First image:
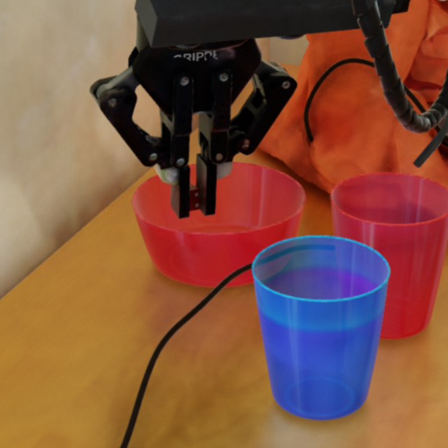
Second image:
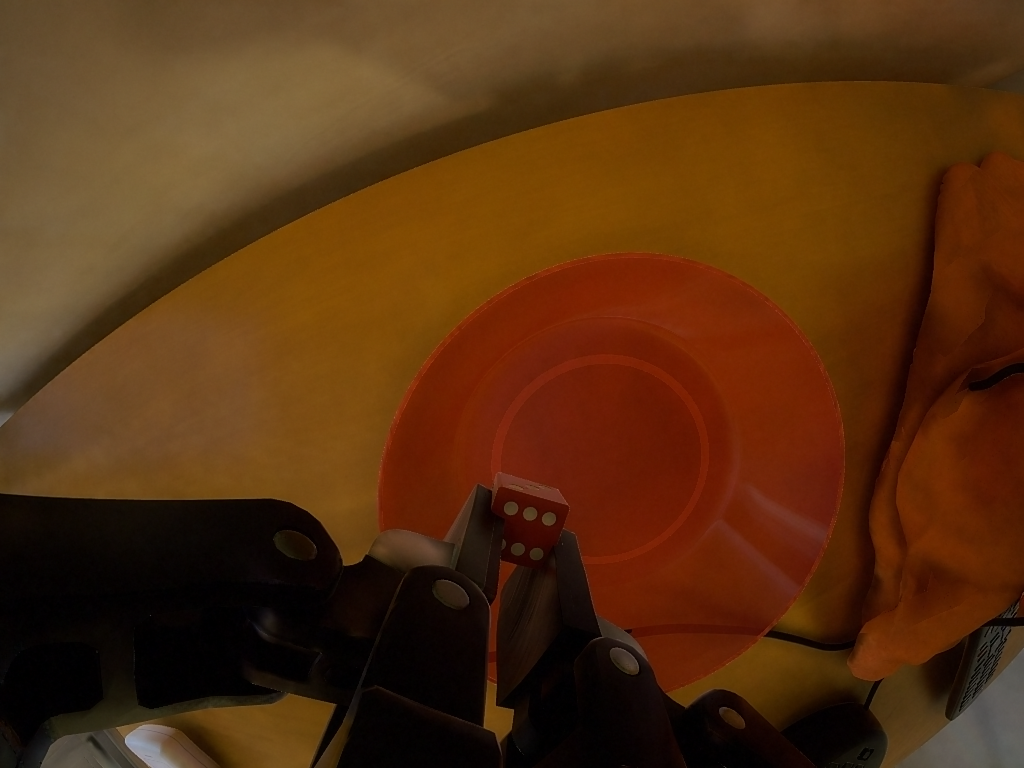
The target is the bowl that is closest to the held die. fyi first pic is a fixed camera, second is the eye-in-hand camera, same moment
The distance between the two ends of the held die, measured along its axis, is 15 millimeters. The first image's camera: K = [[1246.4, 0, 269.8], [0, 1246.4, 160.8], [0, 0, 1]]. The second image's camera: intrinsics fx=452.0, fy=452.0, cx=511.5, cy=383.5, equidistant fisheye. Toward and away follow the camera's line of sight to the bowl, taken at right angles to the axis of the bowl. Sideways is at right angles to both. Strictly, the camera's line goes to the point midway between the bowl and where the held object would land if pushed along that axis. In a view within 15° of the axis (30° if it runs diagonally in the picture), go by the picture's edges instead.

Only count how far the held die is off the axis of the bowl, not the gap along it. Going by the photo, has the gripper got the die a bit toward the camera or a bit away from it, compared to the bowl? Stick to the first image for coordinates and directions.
A bit toward the camera, 18.5 mm.

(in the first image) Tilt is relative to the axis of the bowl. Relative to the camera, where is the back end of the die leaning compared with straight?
Away from the camera

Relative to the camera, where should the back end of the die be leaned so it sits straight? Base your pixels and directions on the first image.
Toward the camera

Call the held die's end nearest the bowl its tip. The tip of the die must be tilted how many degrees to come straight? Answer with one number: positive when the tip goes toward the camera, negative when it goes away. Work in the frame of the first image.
-6°

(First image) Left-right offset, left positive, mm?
21.3 mm

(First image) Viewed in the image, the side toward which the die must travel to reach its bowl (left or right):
Right
